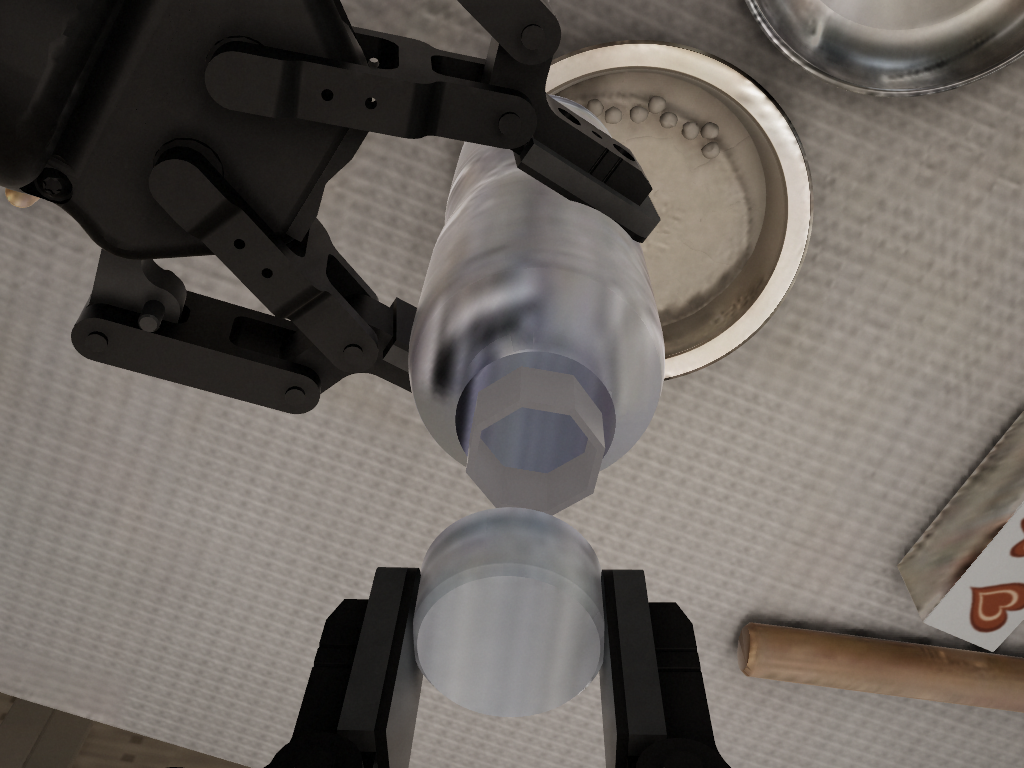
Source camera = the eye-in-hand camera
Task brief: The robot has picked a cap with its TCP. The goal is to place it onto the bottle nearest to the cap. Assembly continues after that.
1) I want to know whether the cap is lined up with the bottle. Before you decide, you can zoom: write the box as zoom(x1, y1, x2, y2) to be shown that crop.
zoom(300, 340, 710, 750)
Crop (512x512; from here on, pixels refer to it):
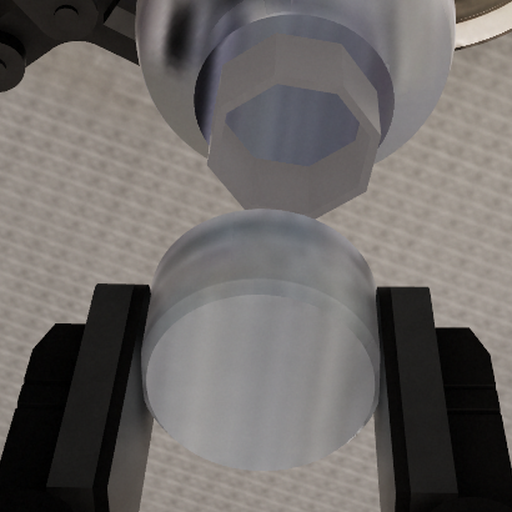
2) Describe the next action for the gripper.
Shift the cap 3 mm right and 12 mm toward the camera. Then guide it straight on.
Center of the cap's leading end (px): [263, 303]
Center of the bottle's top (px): [292, 150]
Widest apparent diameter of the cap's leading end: 227 px
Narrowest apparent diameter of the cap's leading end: 180 px
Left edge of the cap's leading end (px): [150, 298]
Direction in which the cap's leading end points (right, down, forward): [0.03, -0.47, 0.88]
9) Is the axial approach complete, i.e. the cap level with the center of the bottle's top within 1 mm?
No
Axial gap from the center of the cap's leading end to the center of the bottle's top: 21 mm
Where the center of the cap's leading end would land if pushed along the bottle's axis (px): [268, 214]
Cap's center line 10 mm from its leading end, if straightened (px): [261, 352]
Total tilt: 0.9°
